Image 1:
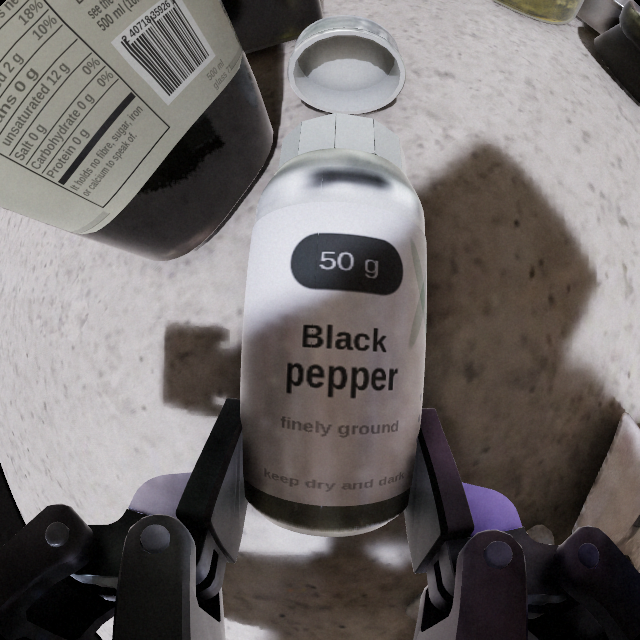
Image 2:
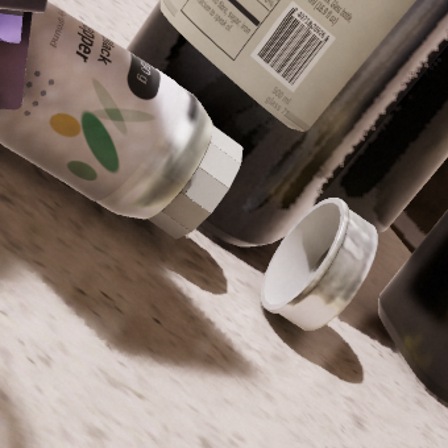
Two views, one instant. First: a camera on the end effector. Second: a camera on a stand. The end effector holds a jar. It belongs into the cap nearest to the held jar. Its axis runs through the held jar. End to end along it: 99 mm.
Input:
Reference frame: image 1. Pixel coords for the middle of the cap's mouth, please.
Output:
(346, 76)
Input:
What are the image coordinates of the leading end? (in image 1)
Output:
(342, 156)
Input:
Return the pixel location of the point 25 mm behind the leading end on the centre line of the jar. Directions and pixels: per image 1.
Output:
(340, 229)
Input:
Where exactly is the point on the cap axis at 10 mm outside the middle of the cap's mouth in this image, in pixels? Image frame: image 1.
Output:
(347, 92)
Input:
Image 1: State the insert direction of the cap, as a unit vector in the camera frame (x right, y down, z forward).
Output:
[0.03, -0.99, 0.14]
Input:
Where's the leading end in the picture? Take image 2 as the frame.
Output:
(205, 190)
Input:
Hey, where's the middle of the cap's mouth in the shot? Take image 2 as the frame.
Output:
(302, 253)
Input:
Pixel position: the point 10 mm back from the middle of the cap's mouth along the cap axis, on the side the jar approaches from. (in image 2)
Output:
(279, 236)
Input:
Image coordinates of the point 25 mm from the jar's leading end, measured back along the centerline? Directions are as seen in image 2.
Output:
(143, 145)
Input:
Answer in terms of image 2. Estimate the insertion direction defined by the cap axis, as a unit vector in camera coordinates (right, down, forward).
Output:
[0.74, 0.54, 0.40]
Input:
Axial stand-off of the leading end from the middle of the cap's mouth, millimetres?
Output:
38.5 mm
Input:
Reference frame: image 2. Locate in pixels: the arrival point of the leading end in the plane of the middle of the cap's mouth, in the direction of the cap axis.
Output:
(298, 255)
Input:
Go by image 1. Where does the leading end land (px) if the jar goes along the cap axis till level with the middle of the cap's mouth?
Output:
(341, 80)
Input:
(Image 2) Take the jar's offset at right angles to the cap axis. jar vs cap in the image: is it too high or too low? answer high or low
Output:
low
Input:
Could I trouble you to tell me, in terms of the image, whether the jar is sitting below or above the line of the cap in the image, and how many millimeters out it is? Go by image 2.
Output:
Below, 1.3 mm
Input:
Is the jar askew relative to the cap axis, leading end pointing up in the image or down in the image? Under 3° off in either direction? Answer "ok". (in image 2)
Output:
ok
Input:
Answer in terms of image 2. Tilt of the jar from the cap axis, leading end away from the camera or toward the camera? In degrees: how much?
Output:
1° toward
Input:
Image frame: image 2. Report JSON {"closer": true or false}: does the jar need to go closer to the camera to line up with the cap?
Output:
{"closer": true}
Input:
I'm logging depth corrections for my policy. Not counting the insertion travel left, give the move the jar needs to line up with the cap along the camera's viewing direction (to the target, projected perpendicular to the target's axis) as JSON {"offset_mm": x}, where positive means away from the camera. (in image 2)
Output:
{"offset_mm": -2.4}
